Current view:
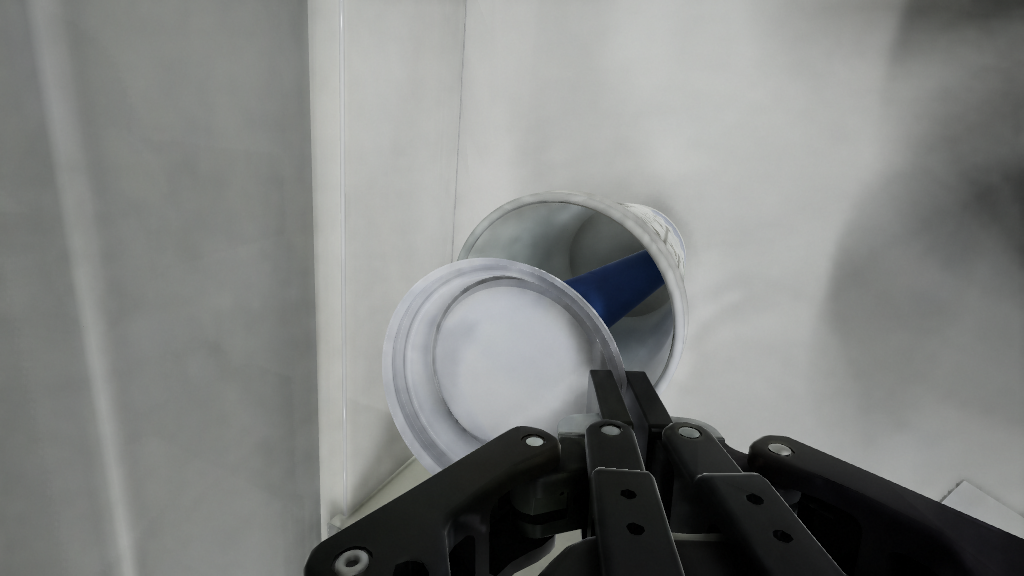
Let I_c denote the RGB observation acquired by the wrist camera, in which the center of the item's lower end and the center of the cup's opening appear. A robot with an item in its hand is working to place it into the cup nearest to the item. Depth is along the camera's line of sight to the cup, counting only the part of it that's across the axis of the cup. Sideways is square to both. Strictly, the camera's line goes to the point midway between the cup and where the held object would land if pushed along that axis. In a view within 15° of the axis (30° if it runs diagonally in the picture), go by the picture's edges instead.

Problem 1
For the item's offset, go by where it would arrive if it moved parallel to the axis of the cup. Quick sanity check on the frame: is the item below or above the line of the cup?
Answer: Below
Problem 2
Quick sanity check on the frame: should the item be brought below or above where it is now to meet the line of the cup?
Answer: Above
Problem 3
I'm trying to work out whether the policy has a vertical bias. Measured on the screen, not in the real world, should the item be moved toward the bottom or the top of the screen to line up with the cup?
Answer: Top
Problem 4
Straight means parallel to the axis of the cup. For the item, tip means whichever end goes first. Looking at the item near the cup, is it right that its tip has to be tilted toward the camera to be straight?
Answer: Yes
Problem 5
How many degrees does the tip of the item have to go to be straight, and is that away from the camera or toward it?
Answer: 4°, toward the camera
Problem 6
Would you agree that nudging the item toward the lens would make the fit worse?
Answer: No
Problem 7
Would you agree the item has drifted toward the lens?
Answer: No
